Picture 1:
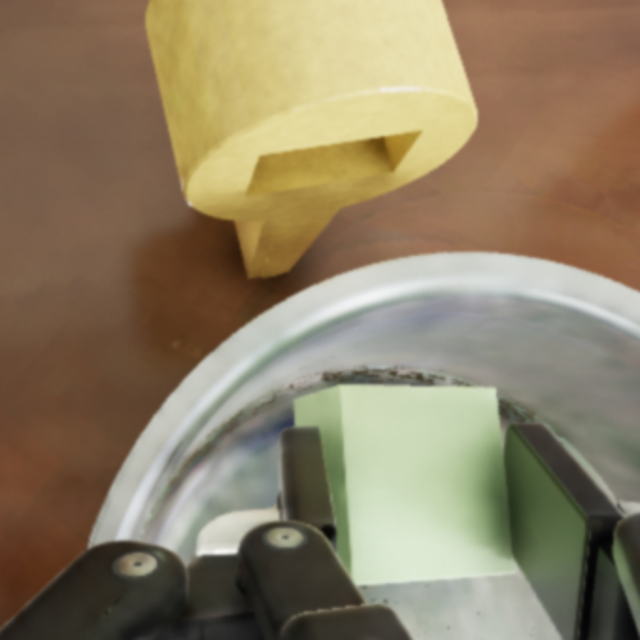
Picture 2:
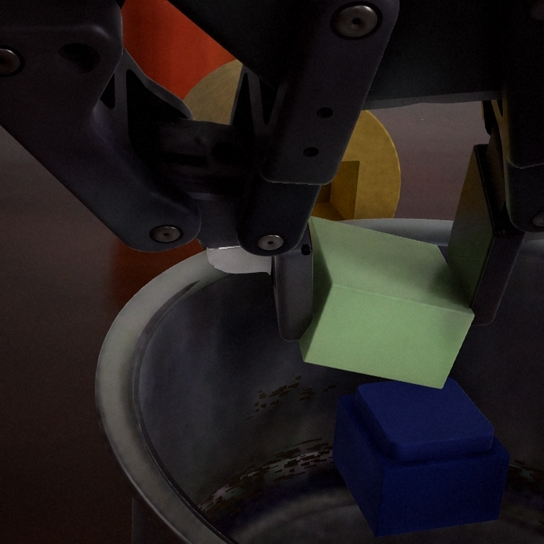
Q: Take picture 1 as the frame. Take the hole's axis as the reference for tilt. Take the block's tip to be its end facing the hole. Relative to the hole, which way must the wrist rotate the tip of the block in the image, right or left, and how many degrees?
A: Left, 10.8 degrees
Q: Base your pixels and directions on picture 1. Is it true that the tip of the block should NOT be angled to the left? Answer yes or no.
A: no
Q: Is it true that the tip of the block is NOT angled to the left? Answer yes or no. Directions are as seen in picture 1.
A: yes
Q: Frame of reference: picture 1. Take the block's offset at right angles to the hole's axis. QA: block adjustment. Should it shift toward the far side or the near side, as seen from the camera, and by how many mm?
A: Far side, 3 mm
